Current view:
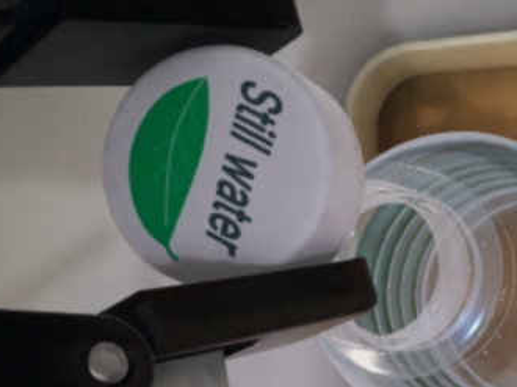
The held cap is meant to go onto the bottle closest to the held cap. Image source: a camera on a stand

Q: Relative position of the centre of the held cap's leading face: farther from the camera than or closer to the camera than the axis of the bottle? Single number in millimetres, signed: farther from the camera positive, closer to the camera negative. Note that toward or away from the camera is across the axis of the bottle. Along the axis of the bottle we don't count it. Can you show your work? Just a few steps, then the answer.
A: Leading end at [253, 181], bottle at [366, 264]
Gap along the axis ≈ 9.3 mm
Pushed straight on, it lands at [276, 189]
Its miss has a component of 105.8 px farther from the camera
Scale that way ≈ 6.42 px/mm
Offset = 105.8 / 6.42 = 16.5 mm
Answer: 16.5
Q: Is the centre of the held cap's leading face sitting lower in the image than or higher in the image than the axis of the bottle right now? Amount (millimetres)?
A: 7.2 mm higher
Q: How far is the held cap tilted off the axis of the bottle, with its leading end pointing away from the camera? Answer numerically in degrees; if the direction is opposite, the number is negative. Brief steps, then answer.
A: If it were straight, the held cap would be seen about 23° from end-on
It's seen about 20° from end-on
Its tail end leans 23 - 20 = 3° closer to the camera, so its leading end points farther from the camera
Answer: 3
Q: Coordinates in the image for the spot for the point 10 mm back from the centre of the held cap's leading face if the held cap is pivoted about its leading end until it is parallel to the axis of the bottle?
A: [224, 172]
